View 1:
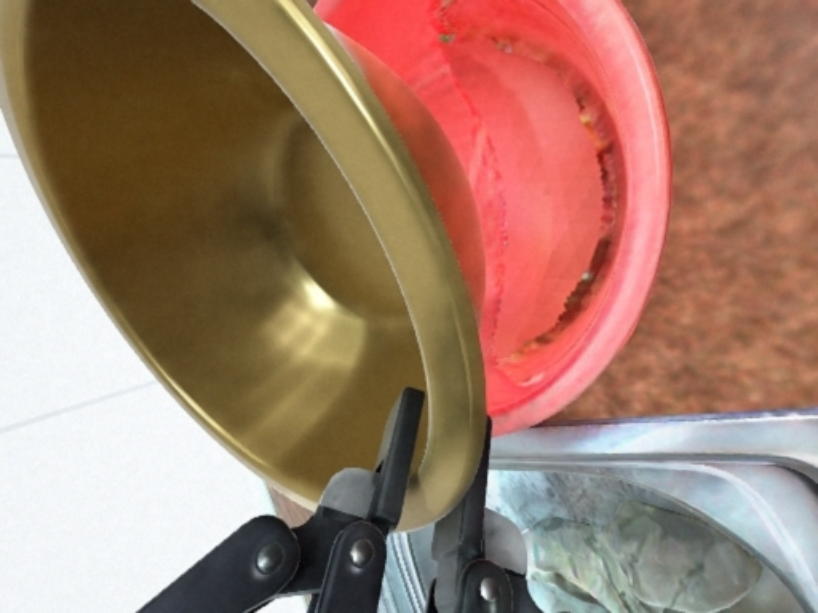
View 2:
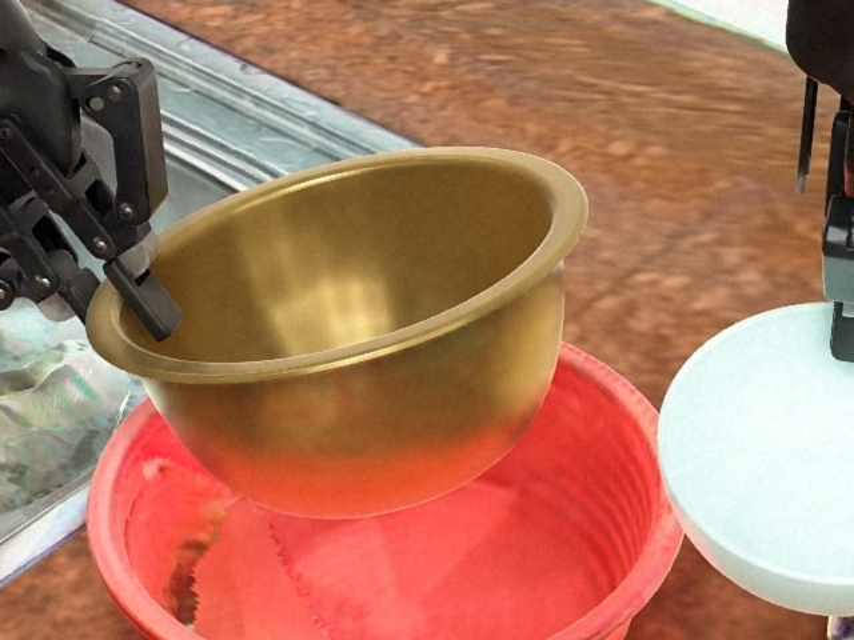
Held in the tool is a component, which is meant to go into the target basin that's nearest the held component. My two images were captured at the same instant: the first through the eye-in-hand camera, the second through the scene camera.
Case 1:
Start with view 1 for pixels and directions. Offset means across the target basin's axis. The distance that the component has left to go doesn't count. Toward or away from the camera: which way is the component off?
Away from the camera
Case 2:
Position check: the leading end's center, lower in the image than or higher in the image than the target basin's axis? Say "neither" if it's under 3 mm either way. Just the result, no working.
neither
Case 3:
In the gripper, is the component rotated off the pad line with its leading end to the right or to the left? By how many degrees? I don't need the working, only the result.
22° right
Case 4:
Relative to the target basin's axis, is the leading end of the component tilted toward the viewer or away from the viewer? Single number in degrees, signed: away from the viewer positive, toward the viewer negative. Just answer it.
5
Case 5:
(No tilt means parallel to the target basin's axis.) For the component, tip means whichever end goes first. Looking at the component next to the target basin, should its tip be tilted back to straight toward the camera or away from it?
Its tip should be tilted back toward the camera.
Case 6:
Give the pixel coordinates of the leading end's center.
(362, 219)
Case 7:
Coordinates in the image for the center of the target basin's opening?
(390, 219)
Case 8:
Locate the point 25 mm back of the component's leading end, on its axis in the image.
(326, 238)
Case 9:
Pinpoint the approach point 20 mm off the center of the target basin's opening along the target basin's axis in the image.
(361, 221)
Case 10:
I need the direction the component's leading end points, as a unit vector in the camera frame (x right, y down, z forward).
[0.54, -0.49, 0.69]
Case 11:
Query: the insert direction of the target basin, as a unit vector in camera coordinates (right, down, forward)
[0.64, -0.21, 0.73]
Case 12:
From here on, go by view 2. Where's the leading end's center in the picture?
(388, 452)
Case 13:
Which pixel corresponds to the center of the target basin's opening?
(386, 486)
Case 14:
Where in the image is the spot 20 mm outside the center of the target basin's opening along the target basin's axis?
(384, 447)
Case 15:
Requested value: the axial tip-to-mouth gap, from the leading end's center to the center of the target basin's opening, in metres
0.0181
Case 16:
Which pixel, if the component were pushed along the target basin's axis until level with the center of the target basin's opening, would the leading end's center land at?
(390, 487)
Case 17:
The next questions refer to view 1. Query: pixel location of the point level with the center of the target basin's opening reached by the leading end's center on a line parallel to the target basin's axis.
(388, 217)
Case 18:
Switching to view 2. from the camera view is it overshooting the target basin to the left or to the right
to the right
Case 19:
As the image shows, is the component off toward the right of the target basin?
Yes
